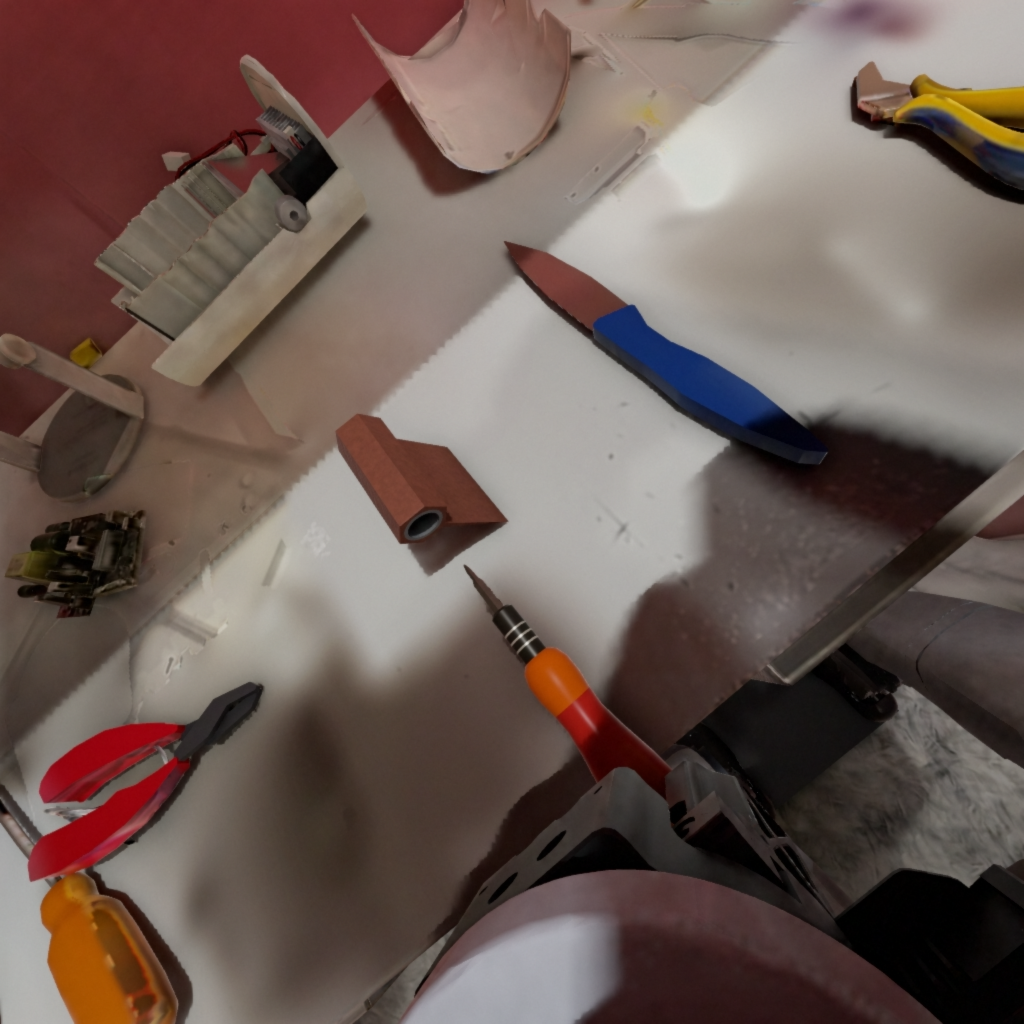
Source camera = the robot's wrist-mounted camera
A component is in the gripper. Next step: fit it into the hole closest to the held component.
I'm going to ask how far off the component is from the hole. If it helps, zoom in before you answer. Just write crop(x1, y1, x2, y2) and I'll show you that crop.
crop(370, 440, 540, 610)
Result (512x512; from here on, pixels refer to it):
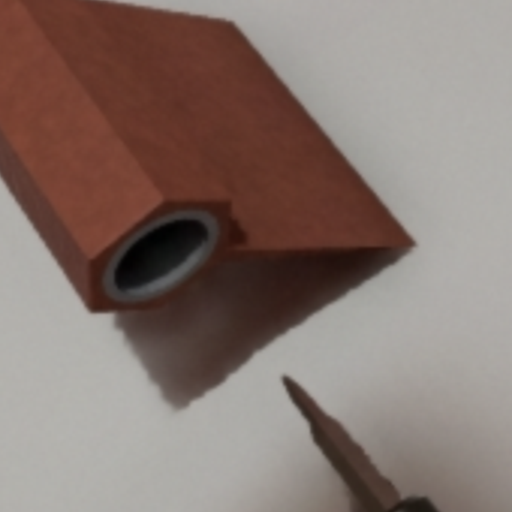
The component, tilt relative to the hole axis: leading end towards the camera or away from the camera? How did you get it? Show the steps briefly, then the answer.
If it were straight, the component would be seen about 66° from end-on
It's seen about 71° from end-on
Its back end leans 71 - 66 = 5° away from the camera, so its leading end points towards the camera
Final answer: towards
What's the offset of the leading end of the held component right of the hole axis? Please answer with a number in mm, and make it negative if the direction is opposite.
3.6
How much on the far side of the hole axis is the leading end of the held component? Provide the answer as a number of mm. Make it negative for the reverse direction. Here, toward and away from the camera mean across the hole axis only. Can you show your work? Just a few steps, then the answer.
Leading end at [283, 376], hole at [162, 257]
Gap along the axis ≈ 20.8 mm
Pushed straight in, it lands at [197, 257]
Its miss has a component of 20.1 px away from the camera
Scale that way ≈ 4.02 px/mm
Offset = 20.1 / 4.02 = 5.0 mm
Final answer: 5.0
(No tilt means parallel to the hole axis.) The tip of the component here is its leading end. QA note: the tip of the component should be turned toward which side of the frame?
Right
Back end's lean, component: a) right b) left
a
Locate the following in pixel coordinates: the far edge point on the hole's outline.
[178, 278]
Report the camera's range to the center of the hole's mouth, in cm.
17.7 cm
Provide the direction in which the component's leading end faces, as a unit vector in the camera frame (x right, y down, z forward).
[-0.62, -0.70, 0.35]
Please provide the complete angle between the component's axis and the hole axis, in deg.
5°
